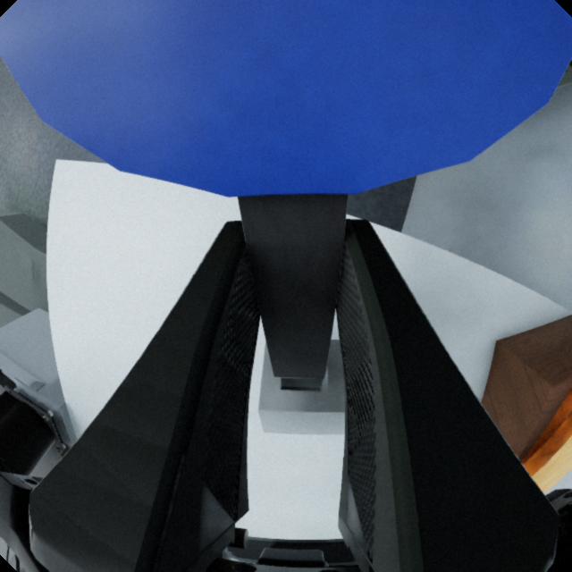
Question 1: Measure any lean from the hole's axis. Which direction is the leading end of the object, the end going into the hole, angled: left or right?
right

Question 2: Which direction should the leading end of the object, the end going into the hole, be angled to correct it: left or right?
left

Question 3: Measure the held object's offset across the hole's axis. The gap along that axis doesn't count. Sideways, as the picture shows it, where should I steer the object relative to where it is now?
Further right

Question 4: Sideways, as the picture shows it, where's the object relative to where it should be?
Too far left

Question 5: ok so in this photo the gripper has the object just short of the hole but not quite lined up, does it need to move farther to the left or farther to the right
farther to the right
